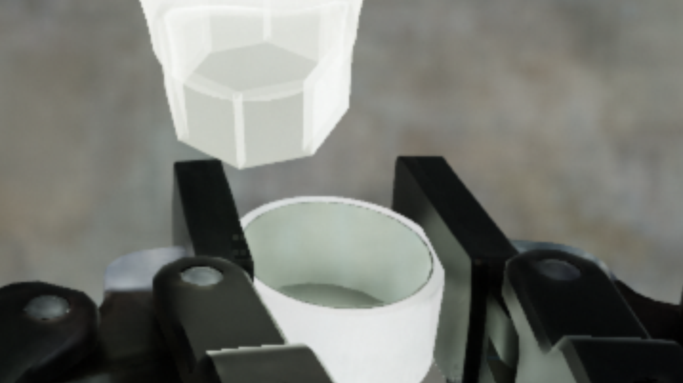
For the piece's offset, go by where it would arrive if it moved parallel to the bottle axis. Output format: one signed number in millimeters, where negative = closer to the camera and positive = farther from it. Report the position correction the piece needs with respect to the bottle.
11.7
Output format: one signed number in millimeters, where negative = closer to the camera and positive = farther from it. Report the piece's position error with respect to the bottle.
-11.7
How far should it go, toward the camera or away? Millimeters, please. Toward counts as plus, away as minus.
-11.7 mm
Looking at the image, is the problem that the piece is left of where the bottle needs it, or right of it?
It's right of it.
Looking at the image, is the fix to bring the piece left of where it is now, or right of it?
The fix is to bring it left.
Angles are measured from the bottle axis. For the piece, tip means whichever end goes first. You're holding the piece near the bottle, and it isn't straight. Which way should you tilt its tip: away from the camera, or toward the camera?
toward
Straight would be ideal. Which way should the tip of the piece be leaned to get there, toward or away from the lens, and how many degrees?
Toward the lens, 22.4°
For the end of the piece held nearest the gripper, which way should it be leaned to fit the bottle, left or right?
right
